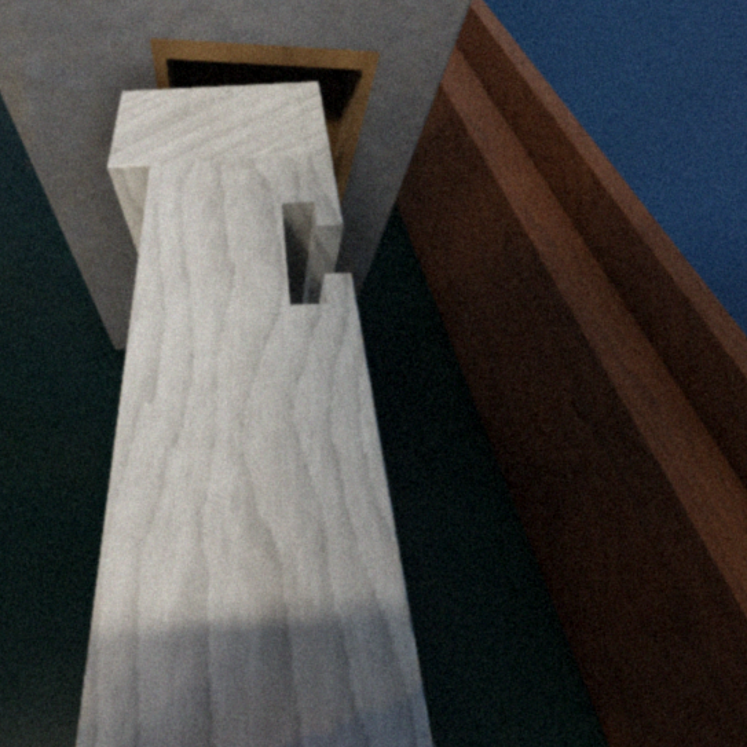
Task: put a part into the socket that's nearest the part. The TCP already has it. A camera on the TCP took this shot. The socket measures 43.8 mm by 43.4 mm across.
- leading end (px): [229, 195]
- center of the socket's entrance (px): [260, 179]
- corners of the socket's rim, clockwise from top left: [165, 58], [363, 70], [319, 256], [190, 253]
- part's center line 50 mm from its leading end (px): [229, 346]
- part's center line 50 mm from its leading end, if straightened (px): [231, 344]
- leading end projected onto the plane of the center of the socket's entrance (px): [229, 176]
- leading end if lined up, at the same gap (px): [261, 198]
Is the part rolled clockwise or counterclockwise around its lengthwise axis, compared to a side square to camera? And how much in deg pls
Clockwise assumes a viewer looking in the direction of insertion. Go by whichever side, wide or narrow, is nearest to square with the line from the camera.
counterclockwise, 5.3°
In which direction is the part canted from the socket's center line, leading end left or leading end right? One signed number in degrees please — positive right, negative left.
0.6
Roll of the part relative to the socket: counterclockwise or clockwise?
counterclockwise
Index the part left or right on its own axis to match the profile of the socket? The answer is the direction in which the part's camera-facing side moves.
right
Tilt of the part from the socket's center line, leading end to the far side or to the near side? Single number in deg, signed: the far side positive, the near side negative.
-0.6
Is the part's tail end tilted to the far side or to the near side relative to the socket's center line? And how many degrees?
far side, 0.6°
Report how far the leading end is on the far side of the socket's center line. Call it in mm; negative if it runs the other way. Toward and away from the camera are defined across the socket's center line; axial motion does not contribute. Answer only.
-1.0
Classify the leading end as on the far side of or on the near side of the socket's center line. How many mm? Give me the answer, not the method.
near side, 1.0 mm
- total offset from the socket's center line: 8.5 mm
